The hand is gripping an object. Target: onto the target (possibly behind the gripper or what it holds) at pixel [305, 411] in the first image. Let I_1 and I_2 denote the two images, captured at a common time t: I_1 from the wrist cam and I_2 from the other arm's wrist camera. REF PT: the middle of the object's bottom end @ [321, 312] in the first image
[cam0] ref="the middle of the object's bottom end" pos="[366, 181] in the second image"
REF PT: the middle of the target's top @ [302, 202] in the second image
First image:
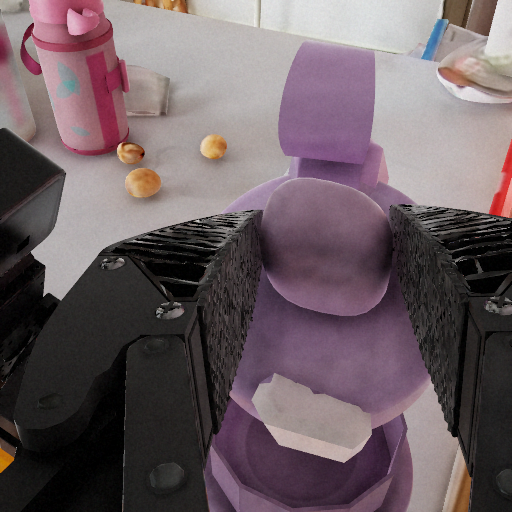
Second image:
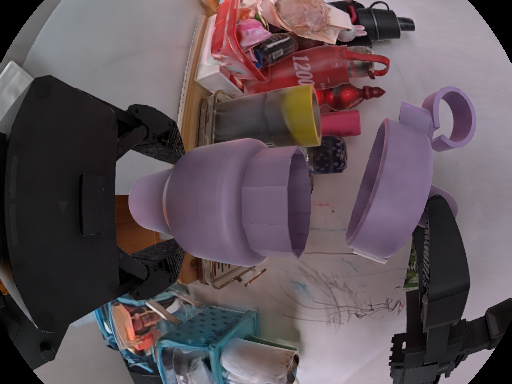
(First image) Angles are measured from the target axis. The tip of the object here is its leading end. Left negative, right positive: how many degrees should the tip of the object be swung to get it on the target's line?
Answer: -4.5°
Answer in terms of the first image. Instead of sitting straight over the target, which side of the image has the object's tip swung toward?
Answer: Right
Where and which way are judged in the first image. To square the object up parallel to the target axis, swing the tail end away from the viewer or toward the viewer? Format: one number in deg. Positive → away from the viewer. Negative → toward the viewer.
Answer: +19.4
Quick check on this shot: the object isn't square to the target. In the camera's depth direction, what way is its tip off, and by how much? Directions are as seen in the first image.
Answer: Away from the camera, 19.4°
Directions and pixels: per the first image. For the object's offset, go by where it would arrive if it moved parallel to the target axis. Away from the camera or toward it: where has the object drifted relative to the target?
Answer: Away from it
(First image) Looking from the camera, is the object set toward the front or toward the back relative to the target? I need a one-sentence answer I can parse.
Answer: It is set toward the back.
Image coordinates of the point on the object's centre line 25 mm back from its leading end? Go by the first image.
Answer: [318, 280]
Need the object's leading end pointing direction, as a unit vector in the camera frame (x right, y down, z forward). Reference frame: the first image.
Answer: [0.13, 0.46, 0.88]
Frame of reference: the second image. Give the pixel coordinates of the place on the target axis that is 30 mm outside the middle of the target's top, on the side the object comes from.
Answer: [348, 202]
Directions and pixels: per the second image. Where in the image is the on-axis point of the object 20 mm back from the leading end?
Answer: [395, 192]
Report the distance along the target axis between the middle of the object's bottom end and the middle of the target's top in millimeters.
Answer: 42 mm
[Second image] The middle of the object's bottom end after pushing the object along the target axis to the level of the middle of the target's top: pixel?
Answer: [301, 183]
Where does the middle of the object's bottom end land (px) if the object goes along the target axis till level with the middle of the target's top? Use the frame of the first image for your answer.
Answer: [311, 383]
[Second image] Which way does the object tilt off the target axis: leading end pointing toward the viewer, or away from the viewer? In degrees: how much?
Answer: 0.5° toward
